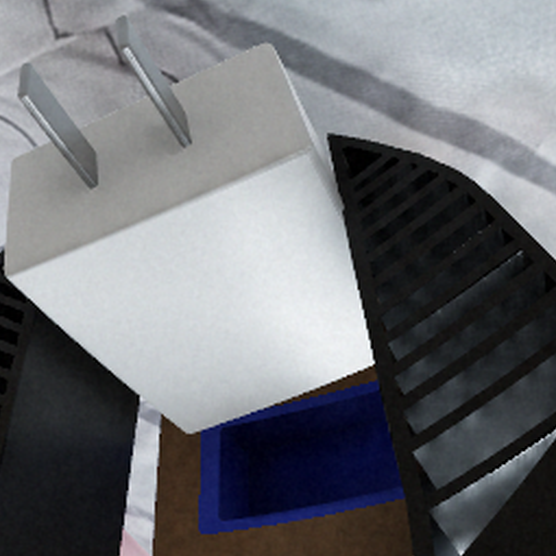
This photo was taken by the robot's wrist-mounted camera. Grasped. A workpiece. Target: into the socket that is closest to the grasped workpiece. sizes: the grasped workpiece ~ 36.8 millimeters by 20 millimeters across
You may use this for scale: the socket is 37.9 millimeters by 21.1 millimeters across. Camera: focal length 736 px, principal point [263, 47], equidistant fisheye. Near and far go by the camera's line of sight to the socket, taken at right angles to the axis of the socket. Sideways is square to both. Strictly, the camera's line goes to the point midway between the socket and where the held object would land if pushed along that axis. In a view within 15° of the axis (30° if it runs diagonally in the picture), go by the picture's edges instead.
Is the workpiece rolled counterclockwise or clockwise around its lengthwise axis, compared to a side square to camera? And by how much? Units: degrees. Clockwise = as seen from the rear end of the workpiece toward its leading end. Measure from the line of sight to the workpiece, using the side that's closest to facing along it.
18° clockwise
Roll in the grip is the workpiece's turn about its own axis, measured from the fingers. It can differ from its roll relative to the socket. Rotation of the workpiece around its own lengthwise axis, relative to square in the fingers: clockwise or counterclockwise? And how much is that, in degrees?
11° counterclockwise
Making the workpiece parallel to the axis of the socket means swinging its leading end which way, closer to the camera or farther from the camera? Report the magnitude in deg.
5° closer
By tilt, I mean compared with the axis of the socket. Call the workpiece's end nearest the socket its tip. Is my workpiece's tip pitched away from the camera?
Yes.
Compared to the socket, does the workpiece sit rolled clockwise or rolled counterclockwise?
counterclockwise
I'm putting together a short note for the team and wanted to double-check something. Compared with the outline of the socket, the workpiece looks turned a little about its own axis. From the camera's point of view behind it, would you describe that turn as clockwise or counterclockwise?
Counterclockwise
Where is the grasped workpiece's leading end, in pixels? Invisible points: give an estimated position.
[283, 344]
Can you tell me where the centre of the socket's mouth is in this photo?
[310, 455]
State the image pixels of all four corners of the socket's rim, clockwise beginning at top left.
[219, 428], [399, 384], [415, 483], [218, 522]
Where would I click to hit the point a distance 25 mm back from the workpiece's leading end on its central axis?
[218, 260]
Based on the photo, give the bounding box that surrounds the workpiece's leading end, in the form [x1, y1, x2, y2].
[170, 252, 414, 437]
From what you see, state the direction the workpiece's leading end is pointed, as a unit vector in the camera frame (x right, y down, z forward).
[0.36, 0.73, 0.58]
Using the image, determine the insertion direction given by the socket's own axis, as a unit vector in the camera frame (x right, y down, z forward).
[0.41, 0.76, 0.51]
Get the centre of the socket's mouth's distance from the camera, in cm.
14.4 cm
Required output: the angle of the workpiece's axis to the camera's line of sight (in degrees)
34
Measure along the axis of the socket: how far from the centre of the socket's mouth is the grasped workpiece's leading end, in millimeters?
32 mm
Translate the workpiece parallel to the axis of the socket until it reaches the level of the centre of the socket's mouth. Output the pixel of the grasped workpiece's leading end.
[350, 425]
